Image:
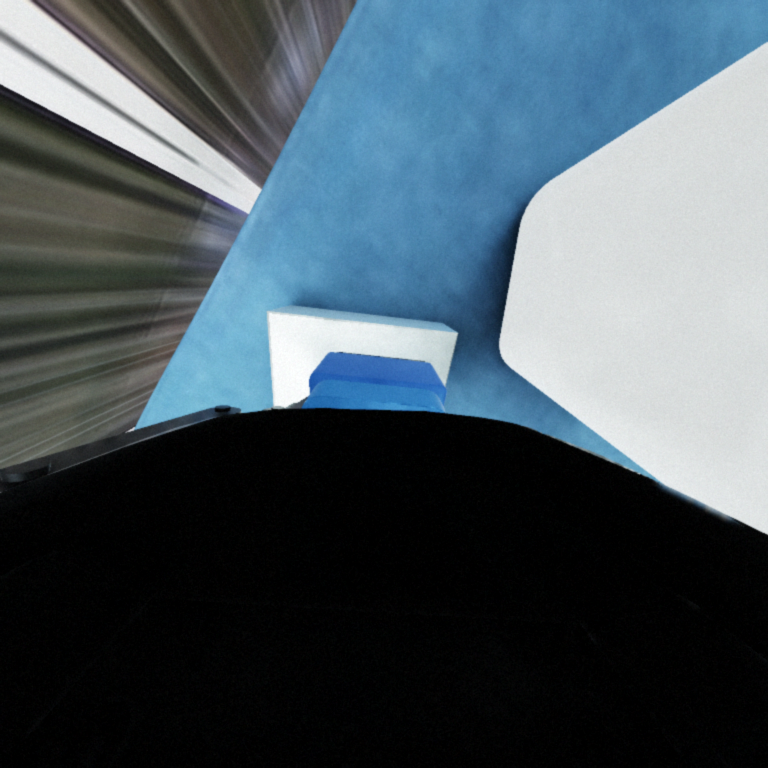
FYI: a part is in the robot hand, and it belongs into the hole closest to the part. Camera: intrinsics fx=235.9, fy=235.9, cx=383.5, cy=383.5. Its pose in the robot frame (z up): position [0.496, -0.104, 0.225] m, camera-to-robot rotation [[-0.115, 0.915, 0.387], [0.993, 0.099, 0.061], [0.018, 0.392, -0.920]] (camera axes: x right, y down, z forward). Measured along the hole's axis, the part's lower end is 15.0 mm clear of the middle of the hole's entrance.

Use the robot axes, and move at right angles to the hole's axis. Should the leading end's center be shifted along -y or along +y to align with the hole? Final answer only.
+y
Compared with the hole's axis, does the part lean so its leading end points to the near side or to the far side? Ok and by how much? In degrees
0°
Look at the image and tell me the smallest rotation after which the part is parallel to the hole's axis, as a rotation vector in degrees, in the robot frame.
[-1, 0, 0]
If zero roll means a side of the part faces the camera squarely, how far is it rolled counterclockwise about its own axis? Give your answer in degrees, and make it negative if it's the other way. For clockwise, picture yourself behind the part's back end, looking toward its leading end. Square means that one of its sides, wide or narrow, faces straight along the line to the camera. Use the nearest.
-2
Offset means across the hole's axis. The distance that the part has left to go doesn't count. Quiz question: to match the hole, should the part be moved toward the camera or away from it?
Away from it
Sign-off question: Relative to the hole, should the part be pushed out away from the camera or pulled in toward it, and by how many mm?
Out away from the camera, 5 mm
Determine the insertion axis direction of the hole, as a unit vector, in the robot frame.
[0.00, 0.00, -1.00]
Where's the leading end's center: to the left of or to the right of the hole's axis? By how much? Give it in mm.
3 mm left
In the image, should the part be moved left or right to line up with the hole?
Right
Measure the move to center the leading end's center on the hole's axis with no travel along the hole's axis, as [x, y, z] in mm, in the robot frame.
[4.8, 2.9, 0.0]
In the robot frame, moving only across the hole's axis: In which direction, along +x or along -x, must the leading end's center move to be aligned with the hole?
+x
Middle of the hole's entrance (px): (378, 400)
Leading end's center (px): (375, 404)
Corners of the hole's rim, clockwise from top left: (333, 351), (433, 361), (416, 442), (330, 435)
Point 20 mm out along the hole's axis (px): (378, 415)
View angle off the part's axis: 28°
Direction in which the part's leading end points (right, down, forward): [0.00, -0.39, 0.92]
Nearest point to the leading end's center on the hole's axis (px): (378, 411)
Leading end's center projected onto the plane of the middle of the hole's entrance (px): (375, 394)
